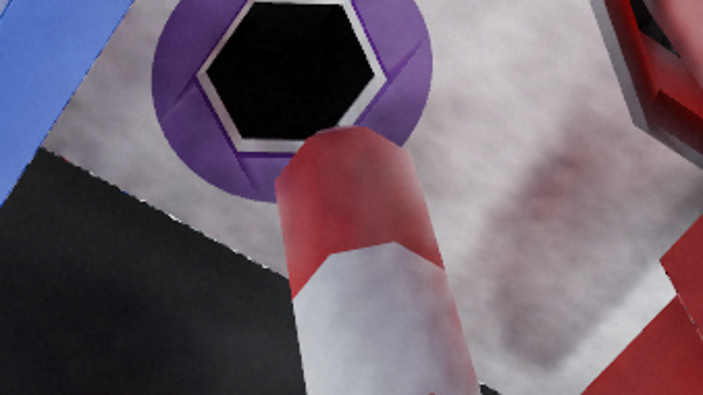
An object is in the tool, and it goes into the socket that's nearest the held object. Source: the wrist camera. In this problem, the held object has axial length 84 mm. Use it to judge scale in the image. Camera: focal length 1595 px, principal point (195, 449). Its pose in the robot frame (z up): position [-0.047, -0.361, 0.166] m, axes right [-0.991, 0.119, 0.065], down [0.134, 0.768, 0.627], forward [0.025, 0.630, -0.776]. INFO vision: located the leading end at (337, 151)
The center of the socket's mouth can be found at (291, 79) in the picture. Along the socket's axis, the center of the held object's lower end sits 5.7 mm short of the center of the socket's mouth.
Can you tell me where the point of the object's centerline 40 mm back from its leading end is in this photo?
(383, 358)

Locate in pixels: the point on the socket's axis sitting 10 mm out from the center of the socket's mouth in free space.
(301, 119)

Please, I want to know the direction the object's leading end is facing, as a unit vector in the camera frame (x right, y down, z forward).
[-0.04, -0.65, 0.76]

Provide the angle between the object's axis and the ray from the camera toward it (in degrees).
31°

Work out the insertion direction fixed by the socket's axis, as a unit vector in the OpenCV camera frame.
[-0.07, -0.63, 0.78]

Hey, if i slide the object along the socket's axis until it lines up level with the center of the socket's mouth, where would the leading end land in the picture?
(331, 128)

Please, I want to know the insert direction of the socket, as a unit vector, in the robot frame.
[0.00, 0.00, -1.00]

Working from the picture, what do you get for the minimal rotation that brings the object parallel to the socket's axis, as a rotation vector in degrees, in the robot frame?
[1, -1, 0]

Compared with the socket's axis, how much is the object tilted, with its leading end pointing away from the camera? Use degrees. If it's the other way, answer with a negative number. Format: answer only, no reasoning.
-1

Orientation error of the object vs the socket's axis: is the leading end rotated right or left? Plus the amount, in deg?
Right, 2°

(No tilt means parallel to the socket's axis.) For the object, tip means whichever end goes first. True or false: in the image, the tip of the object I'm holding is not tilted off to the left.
True

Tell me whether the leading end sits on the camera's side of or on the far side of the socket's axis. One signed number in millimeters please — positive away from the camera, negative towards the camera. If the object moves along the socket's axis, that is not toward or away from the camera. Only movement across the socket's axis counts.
7.6

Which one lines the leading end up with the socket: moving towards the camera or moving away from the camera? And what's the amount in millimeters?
Towards, 7.6 mm
